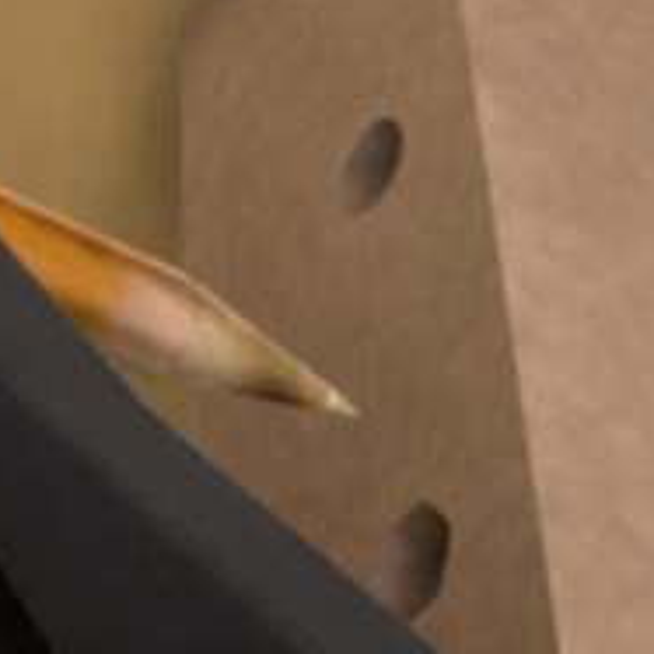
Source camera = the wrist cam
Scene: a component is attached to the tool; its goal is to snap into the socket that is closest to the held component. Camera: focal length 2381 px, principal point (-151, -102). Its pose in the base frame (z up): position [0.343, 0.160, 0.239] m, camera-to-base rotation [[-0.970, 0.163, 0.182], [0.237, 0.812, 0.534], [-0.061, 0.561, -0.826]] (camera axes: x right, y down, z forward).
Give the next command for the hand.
Shift the component 8 mm down in the image and 4 mm farther from the camera. Then push it straight in.

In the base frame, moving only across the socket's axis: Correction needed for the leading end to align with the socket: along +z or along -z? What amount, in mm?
+z, 2 mm

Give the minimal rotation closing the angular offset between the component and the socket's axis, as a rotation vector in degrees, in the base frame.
[-2, -2, 0]

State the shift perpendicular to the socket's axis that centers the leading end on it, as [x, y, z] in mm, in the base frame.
[5.8, 6.7, 1.9]

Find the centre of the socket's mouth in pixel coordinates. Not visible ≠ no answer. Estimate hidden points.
(410, 565)

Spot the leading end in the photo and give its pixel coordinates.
(361, 416)

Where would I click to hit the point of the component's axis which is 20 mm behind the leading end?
(104, 294)

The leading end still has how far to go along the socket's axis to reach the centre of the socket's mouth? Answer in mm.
10 mm

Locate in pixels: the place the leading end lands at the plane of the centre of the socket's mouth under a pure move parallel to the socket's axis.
(482, 468)

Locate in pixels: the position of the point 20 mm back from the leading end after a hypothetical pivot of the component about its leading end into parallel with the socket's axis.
(104, 304)

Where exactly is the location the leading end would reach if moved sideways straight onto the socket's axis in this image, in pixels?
(290, 515)

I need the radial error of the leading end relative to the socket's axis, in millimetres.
9 mm
